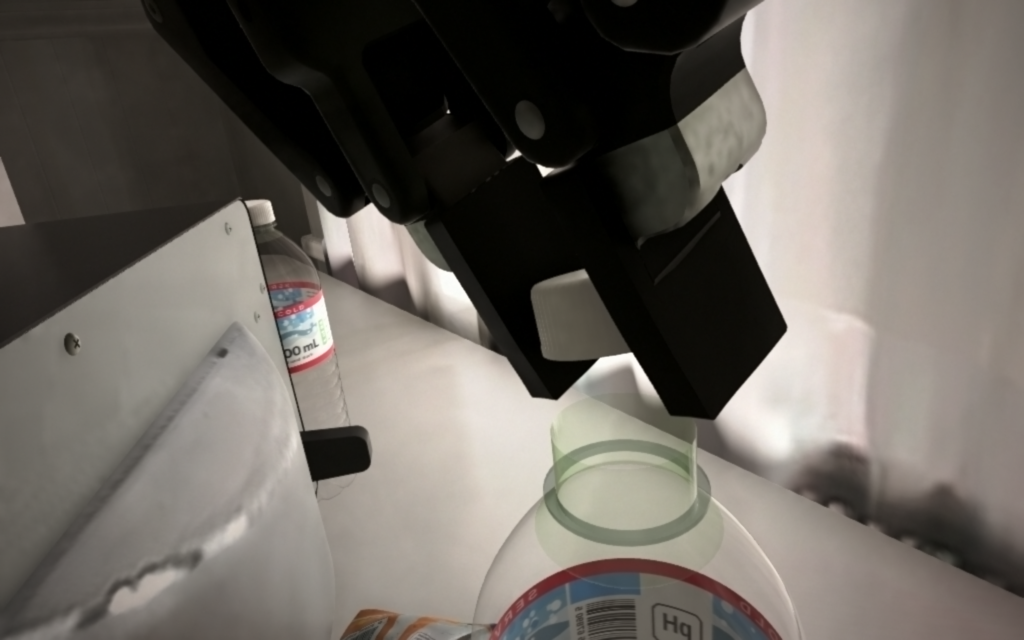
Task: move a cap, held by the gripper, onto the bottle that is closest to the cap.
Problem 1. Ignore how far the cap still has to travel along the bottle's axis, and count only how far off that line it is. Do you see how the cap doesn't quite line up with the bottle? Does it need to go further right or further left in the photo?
It needs to go further left.
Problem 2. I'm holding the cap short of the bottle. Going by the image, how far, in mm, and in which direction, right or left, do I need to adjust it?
1 mm, left
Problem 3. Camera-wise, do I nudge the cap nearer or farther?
nearer
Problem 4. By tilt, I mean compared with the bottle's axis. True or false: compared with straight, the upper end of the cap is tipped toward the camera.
False
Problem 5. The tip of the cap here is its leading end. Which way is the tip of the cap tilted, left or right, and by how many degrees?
Right, 10 degrees
